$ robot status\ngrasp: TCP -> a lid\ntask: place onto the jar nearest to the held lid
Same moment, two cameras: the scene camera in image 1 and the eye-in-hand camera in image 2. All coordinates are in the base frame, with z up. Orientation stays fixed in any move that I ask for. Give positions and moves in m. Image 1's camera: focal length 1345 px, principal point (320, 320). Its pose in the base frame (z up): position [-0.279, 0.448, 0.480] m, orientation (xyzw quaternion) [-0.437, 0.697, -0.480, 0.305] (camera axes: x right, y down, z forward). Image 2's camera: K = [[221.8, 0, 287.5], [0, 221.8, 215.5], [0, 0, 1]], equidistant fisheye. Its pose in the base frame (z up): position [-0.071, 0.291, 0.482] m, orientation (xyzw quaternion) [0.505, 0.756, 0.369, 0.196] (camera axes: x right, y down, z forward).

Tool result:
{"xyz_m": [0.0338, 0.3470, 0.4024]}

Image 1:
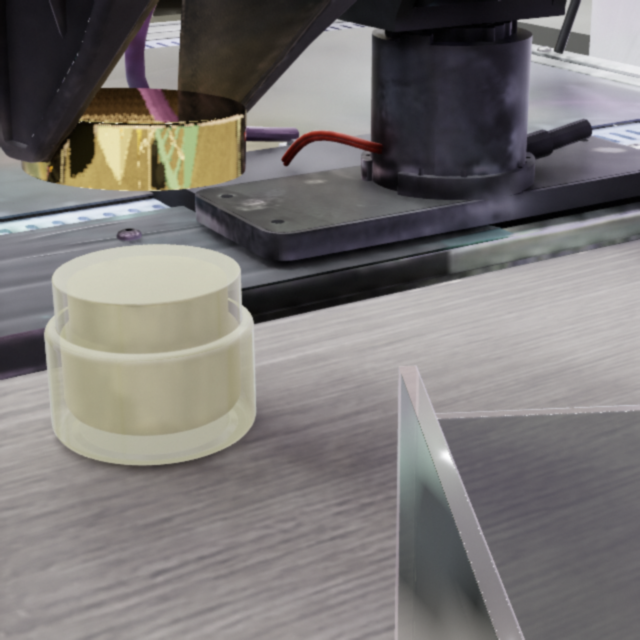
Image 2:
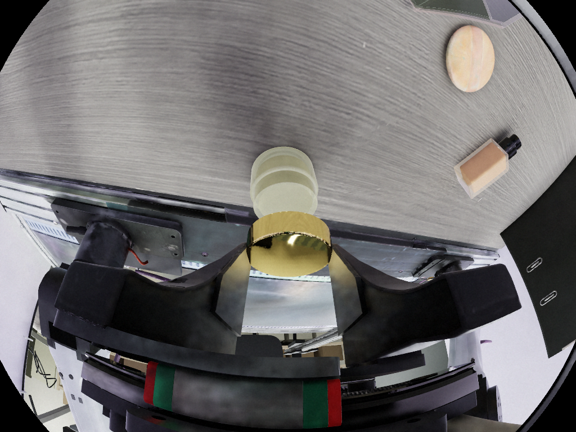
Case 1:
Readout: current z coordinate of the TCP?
0.4024 m
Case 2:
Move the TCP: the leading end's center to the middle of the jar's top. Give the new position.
[0.0320, 0.3458, 0.3751]
